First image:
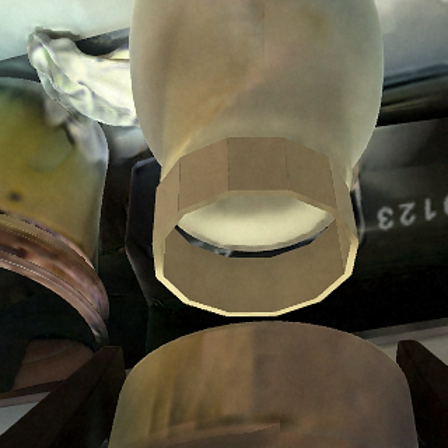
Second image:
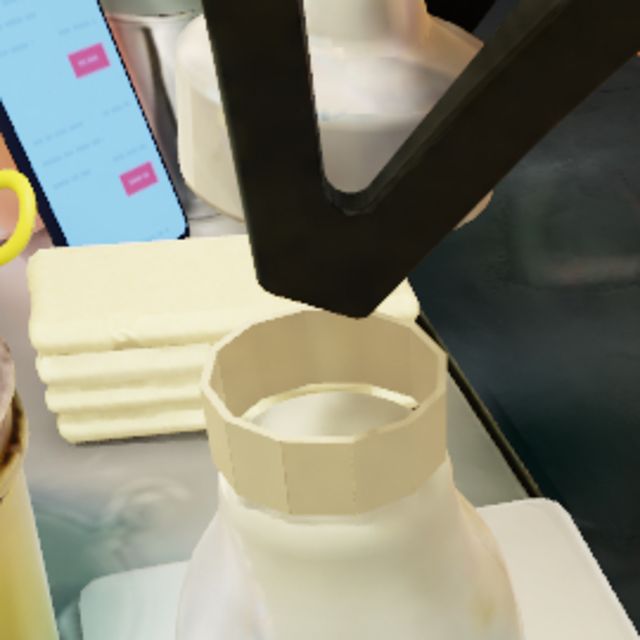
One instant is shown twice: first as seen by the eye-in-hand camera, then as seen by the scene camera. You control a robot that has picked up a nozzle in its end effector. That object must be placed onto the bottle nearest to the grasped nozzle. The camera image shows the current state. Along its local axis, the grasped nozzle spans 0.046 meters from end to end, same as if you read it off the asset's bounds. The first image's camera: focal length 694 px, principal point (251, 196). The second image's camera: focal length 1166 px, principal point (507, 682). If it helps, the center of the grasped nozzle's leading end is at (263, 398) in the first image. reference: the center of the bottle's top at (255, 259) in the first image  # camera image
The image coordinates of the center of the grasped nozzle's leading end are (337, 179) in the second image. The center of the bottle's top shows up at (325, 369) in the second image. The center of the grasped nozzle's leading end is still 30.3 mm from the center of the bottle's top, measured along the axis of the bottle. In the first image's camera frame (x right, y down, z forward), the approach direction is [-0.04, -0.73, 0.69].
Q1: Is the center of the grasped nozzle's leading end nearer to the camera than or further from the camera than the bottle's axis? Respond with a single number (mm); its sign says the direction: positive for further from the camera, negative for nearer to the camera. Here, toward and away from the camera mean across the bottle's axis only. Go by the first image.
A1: -3.9
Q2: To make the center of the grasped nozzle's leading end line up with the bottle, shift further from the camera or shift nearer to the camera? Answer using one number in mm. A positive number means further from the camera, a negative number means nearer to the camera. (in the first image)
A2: +3.9
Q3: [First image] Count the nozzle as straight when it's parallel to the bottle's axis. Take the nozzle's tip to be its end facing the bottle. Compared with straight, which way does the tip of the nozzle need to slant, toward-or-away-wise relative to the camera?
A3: Toward the camera
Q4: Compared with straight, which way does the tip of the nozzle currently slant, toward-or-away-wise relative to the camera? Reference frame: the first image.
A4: Away from the camera
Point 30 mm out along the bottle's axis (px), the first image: (263, 408)
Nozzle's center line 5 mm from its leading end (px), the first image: (264, 428)
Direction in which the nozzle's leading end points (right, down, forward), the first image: [-0.02, -0.66, 0.75]
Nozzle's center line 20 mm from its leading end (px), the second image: (342, 21)
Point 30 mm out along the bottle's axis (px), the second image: (309, 181)
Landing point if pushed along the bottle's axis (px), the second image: (350, 369)
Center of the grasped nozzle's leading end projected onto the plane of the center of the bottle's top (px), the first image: (254, 246)
